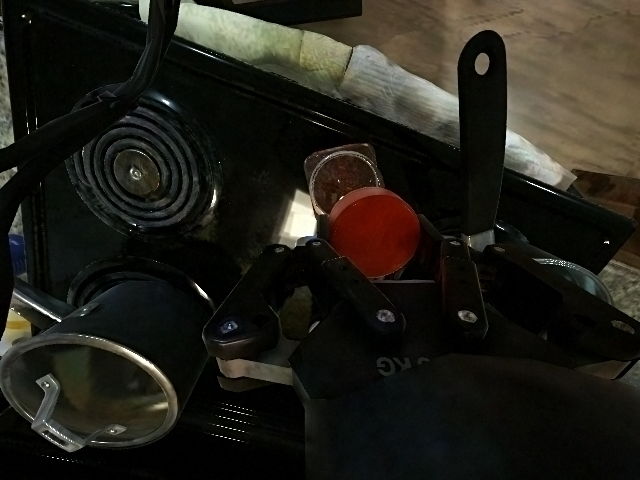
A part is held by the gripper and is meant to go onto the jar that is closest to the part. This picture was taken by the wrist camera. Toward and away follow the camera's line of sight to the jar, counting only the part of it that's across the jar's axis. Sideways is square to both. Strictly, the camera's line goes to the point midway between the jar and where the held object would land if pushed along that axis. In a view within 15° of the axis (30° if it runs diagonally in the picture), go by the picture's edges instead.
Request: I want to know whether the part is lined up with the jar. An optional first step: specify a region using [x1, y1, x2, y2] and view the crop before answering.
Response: [270, 100, 460, 290]
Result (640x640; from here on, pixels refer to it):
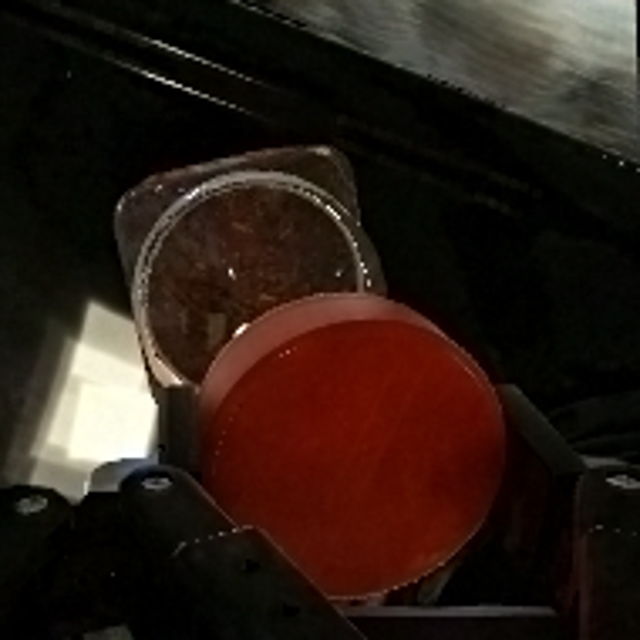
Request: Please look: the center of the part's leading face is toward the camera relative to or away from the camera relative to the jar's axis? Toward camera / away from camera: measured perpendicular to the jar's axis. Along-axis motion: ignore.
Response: away
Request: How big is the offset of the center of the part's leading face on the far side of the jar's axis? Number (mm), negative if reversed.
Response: 25.7
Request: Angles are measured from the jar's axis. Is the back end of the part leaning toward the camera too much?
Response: No
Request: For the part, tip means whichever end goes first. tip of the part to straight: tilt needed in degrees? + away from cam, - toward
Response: +5°
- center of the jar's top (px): [262, 314]
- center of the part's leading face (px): [329, 429]
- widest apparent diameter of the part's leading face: 285 px
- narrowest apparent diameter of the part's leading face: 249 px
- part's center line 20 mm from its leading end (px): [353, 470]
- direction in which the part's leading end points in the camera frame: [-0.04, -0.42, 0.91]
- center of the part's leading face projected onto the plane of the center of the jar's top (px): [323, 417]
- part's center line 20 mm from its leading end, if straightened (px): [349, 463]
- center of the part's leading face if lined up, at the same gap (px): [266, 321]
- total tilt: 5°
